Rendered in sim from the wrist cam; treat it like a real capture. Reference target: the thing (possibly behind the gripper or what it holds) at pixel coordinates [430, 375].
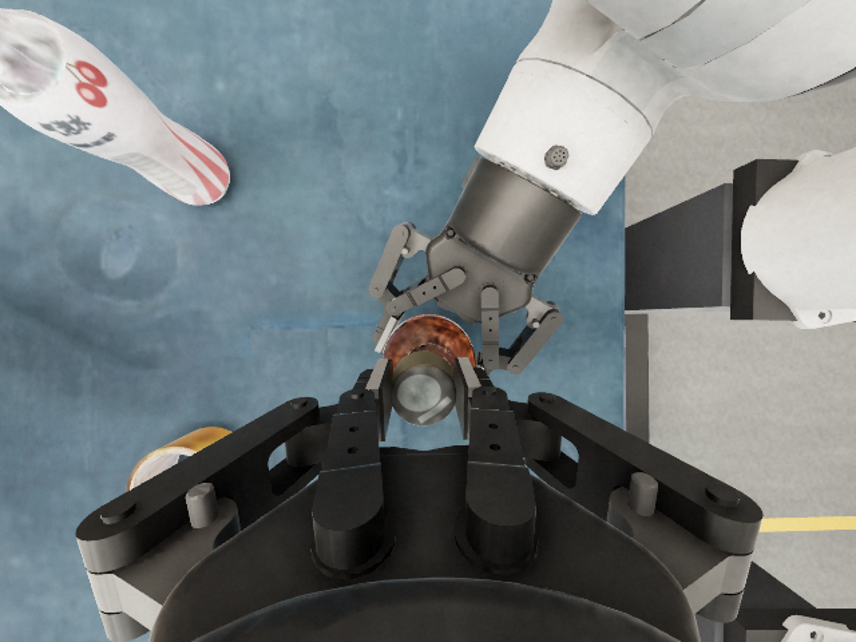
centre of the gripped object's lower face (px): (423, 380)
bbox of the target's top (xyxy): [407, 352, 453, 398]
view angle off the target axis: 10 degrees

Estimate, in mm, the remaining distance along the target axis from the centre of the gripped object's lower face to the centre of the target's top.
Hard to tell when looking along the axis: about 7 to 25 mm. A look from the side would help.
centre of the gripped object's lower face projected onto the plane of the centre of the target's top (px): (423, 375)

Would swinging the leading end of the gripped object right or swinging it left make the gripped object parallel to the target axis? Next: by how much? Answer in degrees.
right, 1 degree

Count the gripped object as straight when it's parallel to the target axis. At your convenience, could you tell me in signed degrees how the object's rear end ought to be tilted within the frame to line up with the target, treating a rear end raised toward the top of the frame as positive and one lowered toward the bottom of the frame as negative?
+11°

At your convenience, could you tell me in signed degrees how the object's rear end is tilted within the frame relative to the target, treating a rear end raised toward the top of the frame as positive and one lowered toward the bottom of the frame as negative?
-11°
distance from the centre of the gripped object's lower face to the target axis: 3.9 mm
